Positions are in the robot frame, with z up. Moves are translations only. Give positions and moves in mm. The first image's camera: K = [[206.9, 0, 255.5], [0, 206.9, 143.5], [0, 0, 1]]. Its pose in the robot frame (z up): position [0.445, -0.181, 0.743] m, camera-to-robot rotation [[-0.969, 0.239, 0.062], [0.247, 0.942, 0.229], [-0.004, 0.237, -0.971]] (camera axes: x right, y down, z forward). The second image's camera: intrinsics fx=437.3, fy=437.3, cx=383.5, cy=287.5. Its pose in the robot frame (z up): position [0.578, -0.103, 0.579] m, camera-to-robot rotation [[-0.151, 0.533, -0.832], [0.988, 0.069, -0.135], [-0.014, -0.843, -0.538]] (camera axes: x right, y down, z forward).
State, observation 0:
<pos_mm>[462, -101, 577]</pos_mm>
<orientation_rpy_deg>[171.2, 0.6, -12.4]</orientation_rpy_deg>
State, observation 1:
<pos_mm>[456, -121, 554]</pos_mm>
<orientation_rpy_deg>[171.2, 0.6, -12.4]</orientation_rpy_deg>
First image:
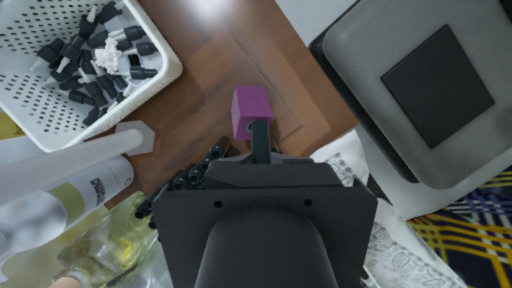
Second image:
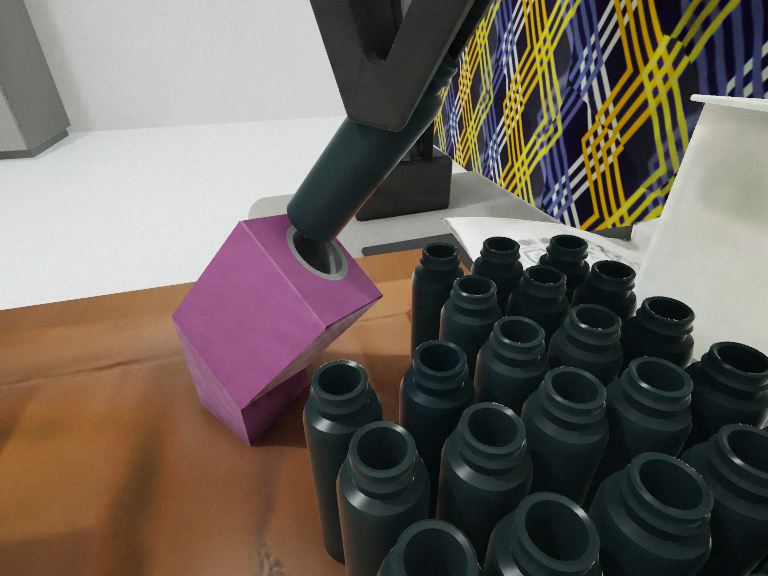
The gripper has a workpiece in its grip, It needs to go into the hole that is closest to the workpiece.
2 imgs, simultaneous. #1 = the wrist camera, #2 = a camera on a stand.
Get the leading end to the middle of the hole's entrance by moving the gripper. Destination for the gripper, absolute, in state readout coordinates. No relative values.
[460, -119, 545]

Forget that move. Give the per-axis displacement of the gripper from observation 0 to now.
[-6, -20, -23]

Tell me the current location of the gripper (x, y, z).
[456, -121, 554]
